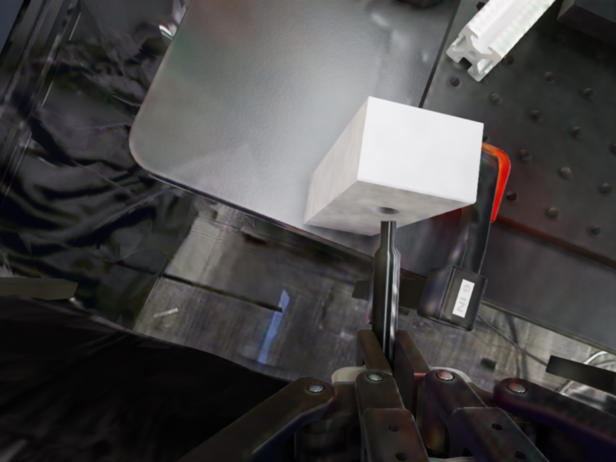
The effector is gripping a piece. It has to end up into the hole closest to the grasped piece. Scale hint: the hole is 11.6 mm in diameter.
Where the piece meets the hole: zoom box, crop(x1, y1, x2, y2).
crop(330, 180, 440, 290)
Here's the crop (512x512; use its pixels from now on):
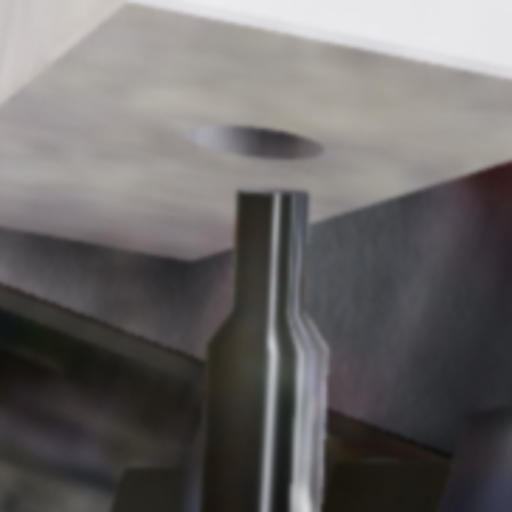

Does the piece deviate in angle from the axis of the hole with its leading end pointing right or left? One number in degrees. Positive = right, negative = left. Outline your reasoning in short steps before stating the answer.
Leading end at [272, 191]
20 mm back along its center line: [263, 427]
If it were straight, that would be at [241, 429]
The difference has a component of 21.7 px right
At about 12.32 px/mm, that's 21.7 / 12.32 = 1.8 mm
Its rear end leans asin(1.8 / 20) = 5° that way, so its leading end points left
Answer: -5

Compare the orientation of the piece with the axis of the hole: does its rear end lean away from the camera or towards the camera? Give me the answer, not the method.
Away

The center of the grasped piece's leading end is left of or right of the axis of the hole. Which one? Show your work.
Leading end at [272, 191], hole at [254, 142]
Gap along the axis ≈ 4.0 mm
Pushed straight in, it lands at [279, 144]
Its miss has a component of 24.5 px right
Scale that way ≈ 12.19 px/mm
Offset = 24.5 / 12.19 = 2.0 mm
Answer: Right

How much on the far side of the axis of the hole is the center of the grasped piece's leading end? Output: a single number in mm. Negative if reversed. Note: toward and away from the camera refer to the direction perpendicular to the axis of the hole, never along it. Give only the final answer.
-0.4
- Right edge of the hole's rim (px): [325, 151]
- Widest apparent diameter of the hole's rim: 141 px
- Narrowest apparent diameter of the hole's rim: 30 px
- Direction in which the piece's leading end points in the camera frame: [0.02, -0.99, -0.10]
